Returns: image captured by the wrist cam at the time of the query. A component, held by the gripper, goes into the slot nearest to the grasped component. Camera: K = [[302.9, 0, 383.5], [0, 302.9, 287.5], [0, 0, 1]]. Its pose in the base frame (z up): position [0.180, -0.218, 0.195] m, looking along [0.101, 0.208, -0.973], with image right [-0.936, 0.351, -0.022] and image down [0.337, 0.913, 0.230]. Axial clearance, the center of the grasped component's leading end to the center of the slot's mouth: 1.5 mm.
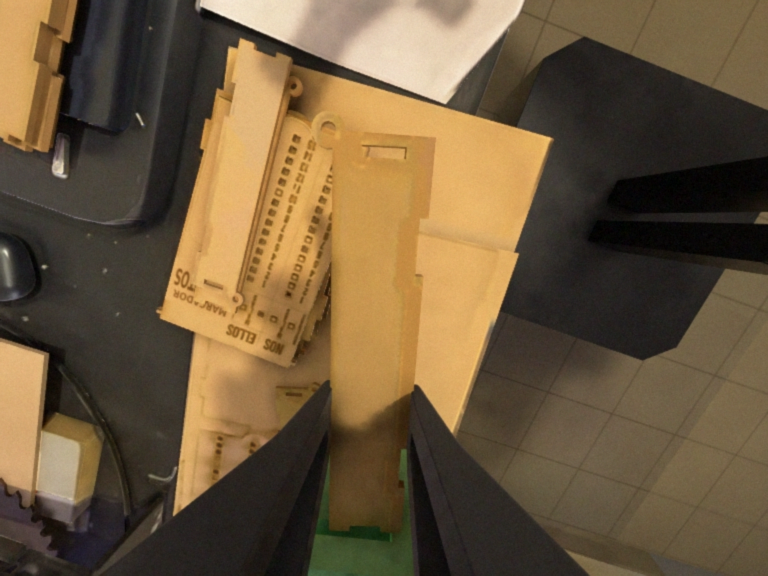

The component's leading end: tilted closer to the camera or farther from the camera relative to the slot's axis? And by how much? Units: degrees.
Farther, 1 degree
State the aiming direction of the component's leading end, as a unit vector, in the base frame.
[0.40, 0.92, -0.02]
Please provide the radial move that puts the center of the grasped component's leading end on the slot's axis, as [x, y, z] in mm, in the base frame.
[4.2, -1.9, -0.1]
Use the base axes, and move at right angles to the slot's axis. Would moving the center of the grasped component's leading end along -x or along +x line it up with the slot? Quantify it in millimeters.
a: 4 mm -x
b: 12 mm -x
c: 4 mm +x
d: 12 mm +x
c
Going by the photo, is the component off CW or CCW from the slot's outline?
It's off 3° CCW.
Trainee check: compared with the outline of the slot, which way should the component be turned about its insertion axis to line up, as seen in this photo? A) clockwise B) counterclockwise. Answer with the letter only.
A
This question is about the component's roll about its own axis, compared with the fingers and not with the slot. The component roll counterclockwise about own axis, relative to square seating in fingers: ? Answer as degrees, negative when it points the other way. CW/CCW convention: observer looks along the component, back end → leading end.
0
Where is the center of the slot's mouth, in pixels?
[352, 529]
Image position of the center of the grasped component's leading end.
[364, 527]
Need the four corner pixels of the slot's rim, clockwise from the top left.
[315, 517], [392, 525], [391, 541], [310, 533]
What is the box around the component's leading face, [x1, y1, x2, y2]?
[329, 522, 400, 533]
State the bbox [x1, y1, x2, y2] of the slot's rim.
[310, 517, 392, 541]
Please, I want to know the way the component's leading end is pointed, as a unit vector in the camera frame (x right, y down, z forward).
[-0.05, 0.97, 0.25]
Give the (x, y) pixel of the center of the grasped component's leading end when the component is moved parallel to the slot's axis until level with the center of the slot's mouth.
[364, 530]
